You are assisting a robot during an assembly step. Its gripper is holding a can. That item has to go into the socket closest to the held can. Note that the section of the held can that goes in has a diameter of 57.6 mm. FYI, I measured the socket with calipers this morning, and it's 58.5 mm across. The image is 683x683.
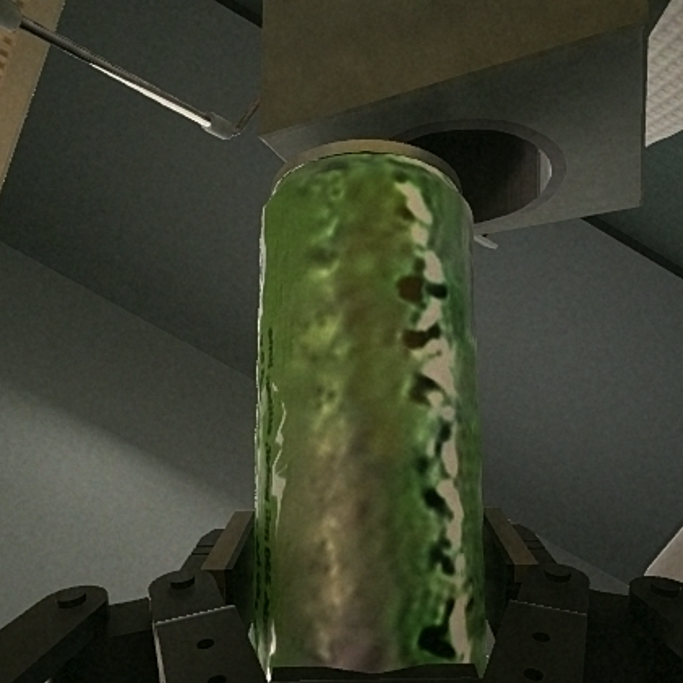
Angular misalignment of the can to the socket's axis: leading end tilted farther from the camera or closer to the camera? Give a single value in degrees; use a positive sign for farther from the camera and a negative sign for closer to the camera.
1

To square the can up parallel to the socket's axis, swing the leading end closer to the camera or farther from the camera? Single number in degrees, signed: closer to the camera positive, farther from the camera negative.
1

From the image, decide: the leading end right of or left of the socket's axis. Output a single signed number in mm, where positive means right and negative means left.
-27

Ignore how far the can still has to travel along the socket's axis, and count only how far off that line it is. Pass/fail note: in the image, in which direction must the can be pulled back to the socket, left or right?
Right

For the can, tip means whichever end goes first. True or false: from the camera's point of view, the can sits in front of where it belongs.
True

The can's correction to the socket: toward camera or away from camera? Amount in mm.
Away from camera, 28 mm.

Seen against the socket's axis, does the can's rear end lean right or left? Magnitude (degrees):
Right, 1 deg

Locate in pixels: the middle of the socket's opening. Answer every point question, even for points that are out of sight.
[456, 185]

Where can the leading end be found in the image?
[366, 197]

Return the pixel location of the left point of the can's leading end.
[274, 201]

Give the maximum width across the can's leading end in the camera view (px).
190 px

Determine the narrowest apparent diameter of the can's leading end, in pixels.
100 px

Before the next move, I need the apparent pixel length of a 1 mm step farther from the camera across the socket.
1.6

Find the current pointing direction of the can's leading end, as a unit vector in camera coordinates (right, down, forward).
[-0.01, -0.99, 0.14]

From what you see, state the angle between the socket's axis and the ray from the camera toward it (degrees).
61 deg

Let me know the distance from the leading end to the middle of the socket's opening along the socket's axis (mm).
18 mm

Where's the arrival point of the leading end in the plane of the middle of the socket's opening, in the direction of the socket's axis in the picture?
[367, 136]
